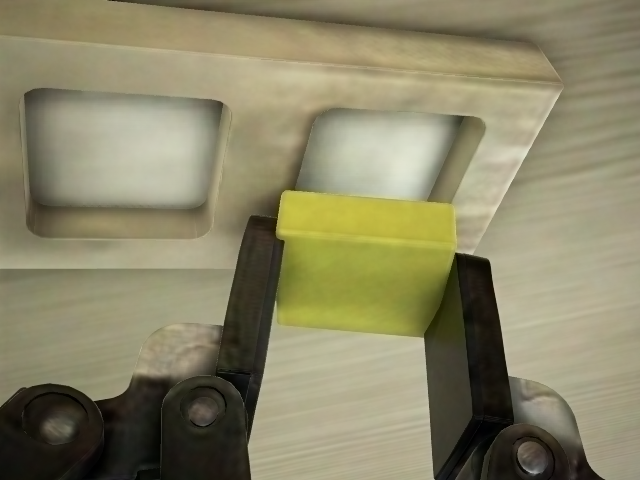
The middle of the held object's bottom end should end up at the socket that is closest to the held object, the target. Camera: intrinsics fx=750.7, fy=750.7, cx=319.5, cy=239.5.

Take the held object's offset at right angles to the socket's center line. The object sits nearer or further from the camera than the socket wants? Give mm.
Further, 2.6 mm.

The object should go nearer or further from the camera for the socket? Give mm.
Nearer, 2.6 mm.

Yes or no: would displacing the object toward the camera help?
Yes

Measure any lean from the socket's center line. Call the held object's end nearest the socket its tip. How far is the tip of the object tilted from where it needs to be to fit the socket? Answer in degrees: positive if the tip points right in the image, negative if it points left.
+15°

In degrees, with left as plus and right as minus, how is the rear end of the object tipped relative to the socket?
+15°

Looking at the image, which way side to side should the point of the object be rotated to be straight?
Left

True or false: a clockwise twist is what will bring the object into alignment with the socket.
True

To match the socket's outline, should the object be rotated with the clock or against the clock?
with

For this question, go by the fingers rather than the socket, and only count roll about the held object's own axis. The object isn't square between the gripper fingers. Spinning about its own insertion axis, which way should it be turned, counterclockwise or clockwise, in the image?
clockwise

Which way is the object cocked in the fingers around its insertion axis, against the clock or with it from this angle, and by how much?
Against the clock, 8°

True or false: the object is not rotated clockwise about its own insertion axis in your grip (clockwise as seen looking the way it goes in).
True

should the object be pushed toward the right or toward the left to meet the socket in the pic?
toward the right
